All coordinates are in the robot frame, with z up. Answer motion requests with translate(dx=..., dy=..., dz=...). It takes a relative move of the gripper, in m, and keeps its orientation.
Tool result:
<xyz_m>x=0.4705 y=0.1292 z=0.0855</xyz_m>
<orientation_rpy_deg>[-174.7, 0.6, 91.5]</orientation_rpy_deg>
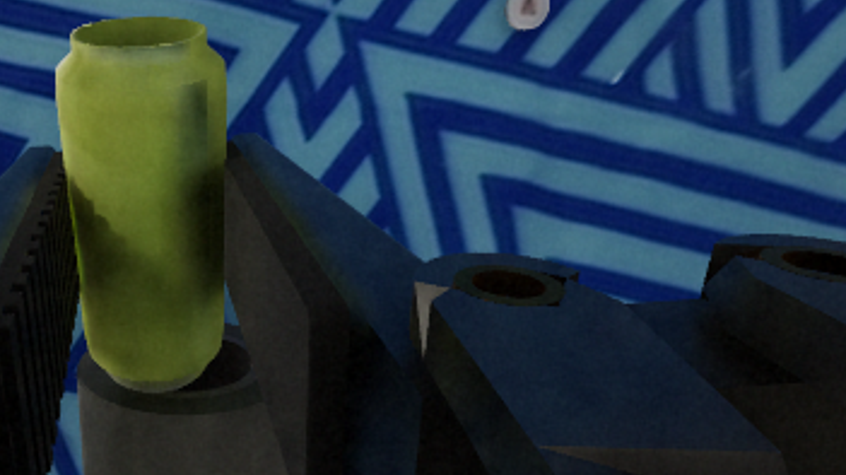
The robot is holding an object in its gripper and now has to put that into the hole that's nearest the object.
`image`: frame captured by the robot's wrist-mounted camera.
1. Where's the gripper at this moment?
x=0.4705 y=0.1292 z=0.0855

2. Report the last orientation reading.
[-174.7, 0.6, 91.5]
